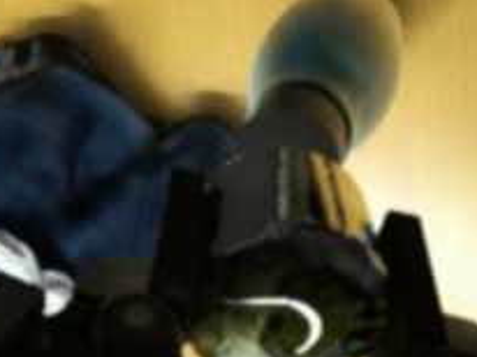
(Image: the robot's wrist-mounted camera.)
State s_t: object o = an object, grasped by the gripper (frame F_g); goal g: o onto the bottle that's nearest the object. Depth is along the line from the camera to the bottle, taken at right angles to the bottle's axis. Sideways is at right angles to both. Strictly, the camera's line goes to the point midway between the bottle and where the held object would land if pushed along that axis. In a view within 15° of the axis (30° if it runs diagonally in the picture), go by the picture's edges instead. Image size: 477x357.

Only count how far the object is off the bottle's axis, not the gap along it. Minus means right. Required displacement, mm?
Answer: 5 mm
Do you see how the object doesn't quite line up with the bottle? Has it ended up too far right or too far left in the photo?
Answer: It's ended up too far right.
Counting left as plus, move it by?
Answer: 5 mm
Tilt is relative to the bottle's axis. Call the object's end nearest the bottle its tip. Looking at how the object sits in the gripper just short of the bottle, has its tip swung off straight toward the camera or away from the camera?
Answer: Its tip has swung 3° toward the camera.
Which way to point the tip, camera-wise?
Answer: Away from the camera.
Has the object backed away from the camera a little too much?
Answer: No
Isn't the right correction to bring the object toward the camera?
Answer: No
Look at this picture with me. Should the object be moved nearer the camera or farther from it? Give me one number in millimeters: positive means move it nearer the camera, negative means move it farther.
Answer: -13 mm
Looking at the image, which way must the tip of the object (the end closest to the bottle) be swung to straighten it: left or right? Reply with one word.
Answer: right
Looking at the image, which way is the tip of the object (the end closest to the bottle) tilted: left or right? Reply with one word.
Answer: left
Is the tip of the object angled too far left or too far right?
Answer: Too far left
